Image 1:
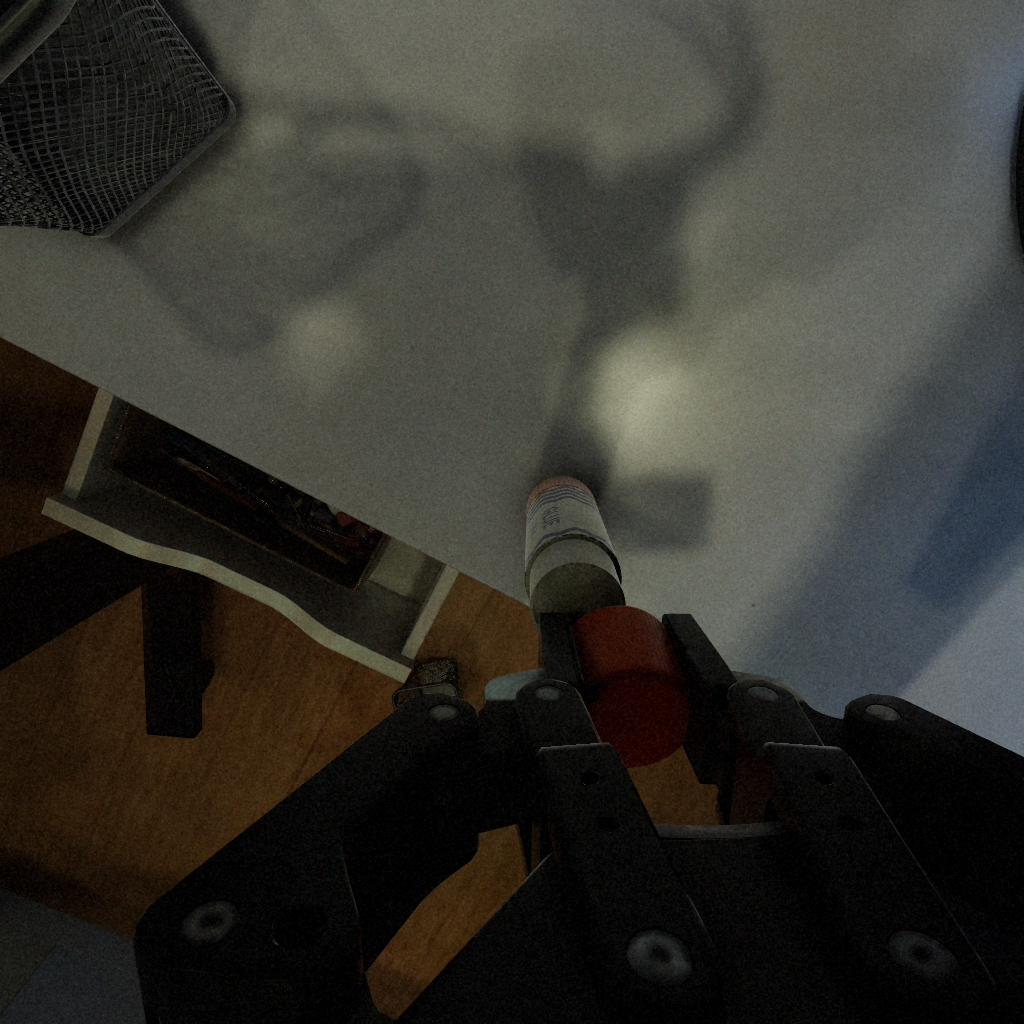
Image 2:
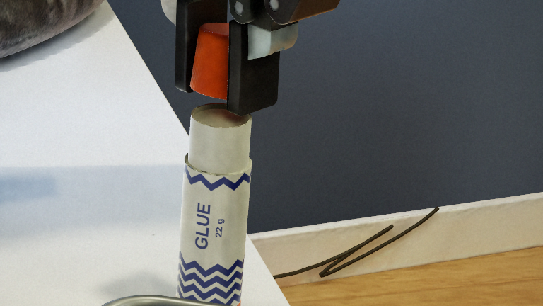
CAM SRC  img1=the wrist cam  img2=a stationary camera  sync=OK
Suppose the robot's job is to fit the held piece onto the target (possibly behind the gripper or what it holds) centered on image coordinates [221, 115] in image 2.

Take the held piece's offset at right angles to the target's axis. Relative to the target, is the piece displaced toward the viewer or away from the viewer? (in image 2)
Away from the viewer
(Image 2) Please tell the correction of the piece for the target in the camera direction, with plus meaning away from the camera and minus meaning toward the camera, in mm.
-13.2 mm
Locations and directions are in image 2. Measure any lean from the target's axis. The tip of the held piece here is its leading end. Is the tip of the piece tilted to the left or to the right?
The tip is tilted to the left.
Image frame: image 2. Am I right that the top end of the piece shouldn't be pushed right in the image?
Yes
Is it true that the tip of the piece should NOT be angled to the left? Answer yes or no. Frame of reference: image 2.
yes
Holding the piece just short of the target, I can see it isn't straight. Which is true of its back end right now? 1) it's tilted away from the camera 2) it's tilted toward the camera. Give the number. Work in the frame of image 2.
1
